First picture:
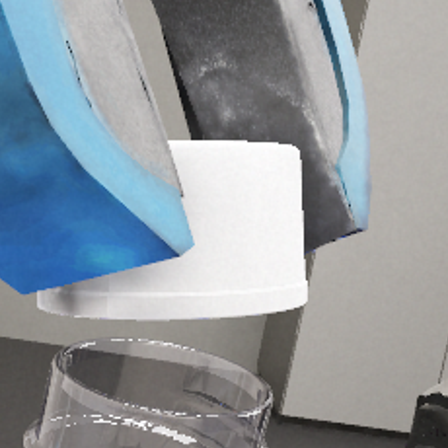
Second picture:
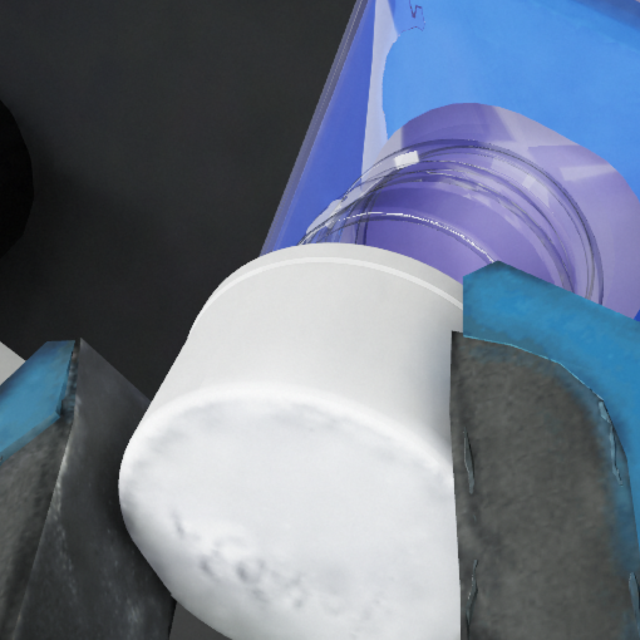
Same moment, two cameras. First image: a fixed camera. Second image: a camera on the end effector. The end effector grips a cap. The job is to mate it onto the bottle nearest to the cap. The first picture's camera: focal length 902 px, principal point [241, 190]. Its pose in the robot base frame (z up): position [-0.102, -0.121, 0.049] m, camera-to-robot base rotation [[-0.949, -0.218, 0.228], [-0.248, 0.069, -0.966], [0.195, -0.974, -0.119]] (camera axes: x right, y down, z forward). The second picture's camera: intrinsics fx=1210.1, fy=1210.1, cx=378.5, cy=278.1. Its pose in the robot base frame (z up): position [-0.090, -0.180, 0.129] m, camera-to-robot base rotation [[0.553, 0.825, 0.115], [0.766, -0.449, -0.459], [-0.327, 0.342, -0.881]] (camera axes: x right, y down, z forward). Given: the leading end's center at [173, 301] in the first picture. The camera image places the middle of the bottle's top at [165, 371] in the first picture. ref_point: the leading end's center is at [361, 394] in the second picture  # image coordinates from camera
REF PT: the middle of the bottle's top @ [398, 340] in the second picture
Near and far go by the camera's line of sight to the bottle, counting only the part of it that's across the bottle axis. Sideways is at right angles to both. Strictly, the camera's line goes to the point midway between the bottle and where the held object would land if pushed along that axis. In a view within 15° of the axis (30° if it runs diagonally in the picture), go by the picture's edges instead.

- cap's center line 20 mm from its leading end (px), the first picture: [172, 170]
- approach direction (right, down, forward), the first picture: [-0.19, 0.97, 0.12]
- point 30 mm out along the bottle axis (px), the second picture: [301, 460]
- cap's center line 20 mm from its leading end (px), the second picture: [309, 520]
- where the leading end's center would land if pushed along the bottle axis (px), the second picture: [390, 359]
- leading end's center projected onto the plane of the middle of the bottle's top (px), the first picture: [161, 364]

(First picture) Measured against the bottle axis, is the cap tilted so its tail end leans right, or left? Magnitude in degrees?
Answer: left, 11°

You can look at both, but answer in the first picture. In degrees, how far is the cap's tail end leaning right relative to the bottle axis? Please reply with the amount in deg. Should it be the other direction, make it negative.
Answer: -11

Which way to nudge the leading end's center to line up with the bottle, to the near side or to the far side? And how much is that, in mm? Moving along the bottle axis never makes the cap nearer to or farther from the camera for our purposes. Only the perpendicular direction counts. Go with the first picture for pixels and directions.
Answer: near side, 2.7 mm

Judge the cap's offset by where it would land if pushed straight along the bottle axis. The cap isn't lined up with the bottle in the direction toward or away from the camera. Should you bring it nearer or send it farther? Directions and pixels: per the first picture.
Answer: Nearer

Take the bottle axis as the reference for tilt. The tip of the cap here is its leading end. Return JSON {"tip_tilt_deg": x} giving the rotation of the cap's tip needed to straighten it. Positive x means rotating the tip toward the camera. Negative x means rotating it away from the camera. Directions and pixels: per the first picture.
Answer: {"tip_tilt_deg": -8}

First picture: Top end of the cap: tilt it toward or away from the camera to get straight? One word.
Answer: toward

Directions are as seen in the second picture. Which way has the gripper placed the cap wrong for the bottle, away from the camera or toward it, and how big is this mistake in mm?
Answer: Away from the camera, 2.7 mm.

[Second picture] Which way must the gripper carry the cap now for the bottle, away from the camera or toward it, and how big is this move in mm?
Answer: Toward the camera, 2.7 mm.
